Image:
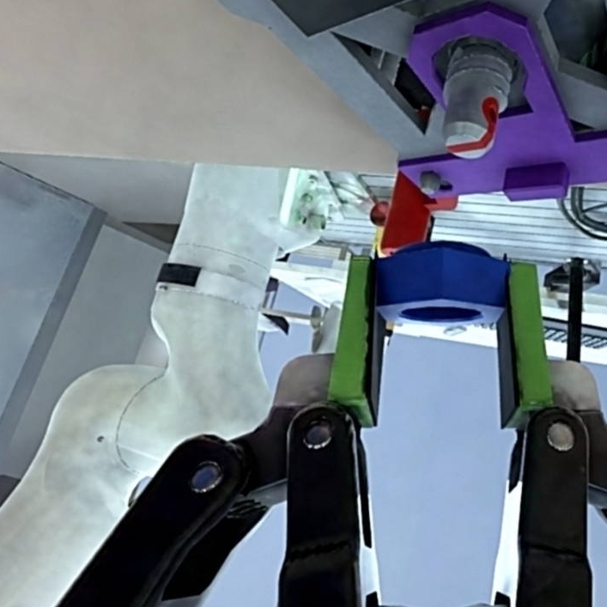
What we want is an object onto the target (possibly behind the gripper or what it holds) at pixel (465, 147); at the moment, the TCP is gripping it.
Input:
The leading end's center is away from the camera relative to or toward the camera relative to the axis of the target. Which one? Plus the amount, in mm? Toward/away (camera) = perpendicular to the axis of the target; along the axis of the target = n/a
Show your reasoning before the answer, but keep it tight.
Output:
Leading end at (442, 256), target at (465, 147)
Gap along the axis ≈ 36.4 mm
Pushed straight on, it lands at (465, 140)
Its miss has a component of 6.5 px toward the camera
Scale that way ≈ 1.93 px/mm
Offset = 6.5 / 1.93 = 3.4 mm
=> 3.4 mm toward
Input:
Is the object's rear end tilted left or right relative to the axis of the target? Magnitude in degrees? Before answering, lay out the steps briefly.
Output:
Leading end at (442, 256)
10 mm back along its center line: (441, 292)
If it were straight, that would be at (435, 292)
The difference has a component of 6.6 px right
At about 3.79 px/mm, that's 6.6 / 3.79 = 1.7 mm
Its rear end leans asin(1.7 / 10) = 10° that way, so its leading end points left
=> 10 degrees right
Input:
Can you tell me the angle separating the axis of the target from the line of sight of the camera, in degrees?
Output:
58
